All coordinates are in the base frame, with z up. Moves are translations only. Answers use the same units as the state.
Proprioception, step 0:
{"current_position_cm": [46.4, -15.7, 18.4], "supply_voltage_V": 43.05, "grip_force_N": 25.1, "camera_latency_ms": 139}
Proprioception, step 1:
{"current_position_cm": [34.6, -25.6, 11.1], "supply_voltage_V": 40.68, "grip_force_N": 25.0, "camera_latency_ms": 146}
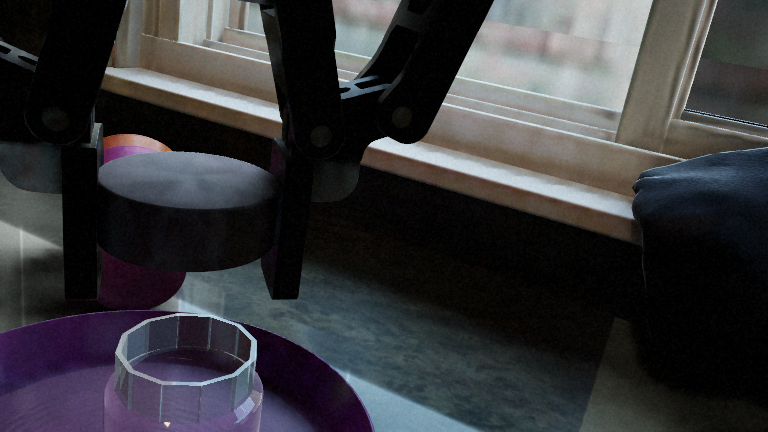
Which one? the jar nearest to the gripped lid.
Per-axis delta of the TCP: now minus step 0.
[-11.8, -9.9, -7.3]
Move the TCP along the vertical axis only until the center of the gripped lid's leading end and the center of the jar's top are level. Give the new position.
[34.6, -25.6, 7.7]
